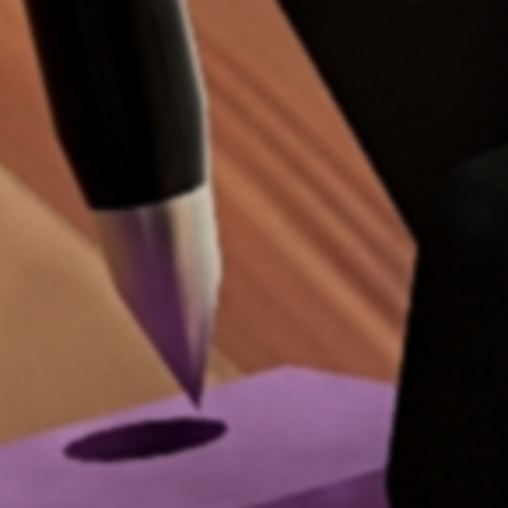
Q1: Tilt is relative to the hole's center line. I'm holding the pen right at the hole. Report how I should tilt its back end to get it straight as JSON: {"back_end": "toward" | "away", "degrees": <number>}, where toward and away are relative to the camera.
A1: {"back_end": "away", "degrees": 4}

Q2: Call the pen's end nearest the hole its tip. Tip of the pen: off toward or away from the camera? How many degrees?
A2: Away, 4°

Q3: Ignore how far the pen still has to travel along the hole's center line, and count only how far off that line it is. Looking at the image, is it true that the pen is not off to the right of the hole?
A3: No

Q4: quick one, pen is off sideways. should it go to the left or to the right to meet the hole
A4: to the left

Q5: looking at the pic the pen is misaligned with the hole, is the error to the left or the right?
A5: to the right

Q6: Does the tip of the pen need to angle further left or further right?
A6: Further left
